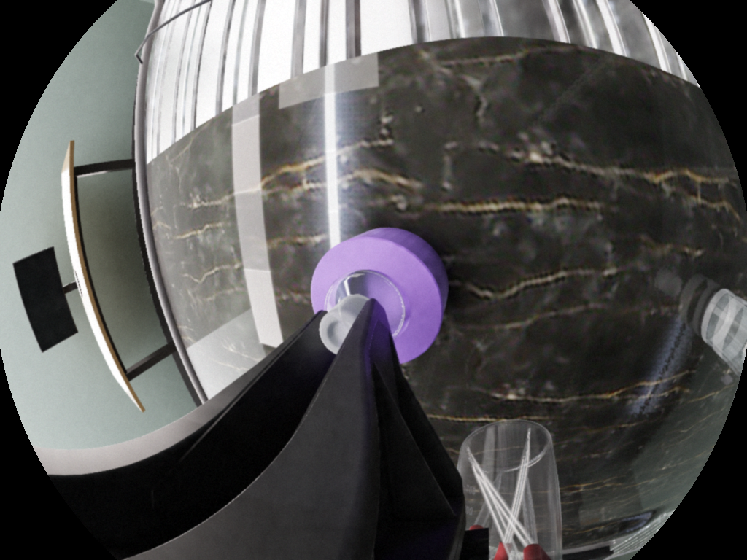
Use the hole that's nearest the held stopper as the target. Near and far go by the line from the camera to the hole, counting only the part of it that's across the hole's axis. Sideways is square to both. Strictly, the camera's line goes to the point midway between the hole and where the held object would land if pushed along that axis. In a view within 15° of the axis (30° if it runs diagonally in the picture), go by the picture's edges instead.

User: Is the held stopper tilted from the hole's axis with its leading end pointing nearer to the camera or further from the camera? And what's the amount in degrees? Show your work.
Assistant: If it were straight, the held stopper would be seen about 34° from end-on
It's seen about 25° from end-on
Its rear end leans 34 - 25 = 9° nearer to the camera, so its leading end points further from the camera
Answer: further, 9°

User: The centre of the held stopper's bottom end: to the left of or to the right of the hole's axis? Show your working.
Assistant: Leading end at (365, 309), hole at (371, 308)
Gap along the axis ≈ 4.2 mm
Pushed straight in, it lands at (368, 305)
Its miss has a component of 3.5 px to the left
Scale that way ≈ 2.08 px/mm
Offset = 3.5 / 2.08 = 1.7 mm
Answer: left

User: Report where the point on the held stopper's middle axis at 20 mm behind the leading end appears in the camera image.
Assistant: (351, 324)

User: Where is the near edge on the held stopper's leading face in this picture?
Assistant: (390, 279)

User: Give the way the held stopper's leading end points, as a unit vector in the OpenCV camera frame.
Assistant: [0.26, -0.21, 0.94]

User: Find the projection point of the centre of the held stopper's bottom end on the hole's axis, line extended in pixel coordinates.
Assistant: (368, 311)

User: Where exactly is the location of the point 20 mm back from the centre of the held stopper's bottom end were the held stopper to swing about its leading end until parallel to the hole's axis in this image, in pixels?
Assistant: (347, 329)
